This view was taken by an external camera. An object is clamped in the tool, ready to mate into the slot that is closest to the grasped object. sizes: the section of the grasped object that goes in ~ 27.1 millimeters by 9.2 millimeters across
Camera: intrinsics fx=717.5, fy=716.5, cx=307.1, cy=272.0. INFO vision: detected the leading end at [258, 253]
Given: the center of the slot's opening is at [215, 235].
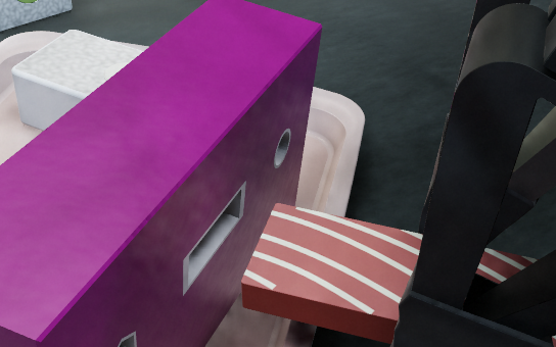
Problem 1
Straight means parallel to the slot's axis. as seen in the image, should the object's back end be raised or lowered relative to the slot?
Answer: it should be lowered.
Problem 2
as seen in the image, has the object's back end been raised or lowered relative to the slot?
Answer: it's been raised.
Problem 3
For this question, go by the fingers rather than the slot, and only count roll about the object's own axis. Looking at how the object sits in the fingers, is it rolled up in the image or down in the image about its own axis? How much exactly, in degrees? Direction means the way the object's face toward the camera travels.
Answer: Down, 6°
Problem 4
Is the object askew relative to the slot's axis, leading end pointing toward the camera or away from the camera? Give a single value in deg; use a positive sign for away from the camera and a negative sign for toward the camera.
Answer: -1
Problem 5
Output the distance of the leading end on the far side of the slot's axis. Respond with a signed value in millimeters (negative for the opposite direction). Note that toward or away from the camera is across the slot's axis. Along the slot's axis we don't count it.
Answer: 0.2
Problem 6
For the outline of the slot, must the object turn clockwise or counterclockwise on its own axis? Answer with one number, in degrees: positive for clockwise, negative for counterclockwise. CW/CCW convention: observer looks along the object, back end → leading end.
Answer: 6
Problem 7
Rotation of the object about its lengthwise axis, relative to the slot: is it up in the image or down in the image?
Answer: Down
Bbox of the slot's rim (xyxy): [188, 188, 241, 286]
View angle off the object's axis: 76°
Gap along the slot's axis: 11.4 mm
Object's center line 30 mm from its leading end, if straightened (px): [375, 296]
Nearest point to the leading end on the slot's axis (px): [258, 251]
